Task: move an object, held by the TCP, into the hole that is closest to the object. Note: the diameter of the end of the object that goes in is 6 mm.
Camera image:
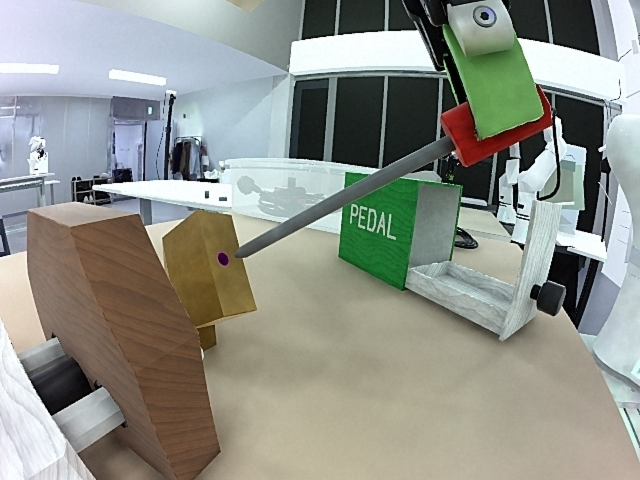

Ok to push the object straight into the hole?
Not yet. Shift the object 1.7 mm toward the top of the picture and 2.2 mm nearer to the camera. Then guide it straight in.
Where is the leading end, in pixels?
(235, 256)
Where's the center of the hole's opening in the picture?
(223, 259)
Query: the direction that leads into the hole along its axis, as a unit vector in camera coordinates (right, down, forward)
[-0.82, 0.38, 0.43]
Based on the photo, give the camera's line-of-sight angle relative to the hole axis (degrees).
46°
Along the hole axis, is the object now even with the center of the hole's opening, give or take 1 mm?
No
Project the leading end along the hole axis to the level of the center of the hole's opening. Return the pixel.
(227, 260)
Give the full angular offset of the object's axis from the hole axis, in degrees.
1°
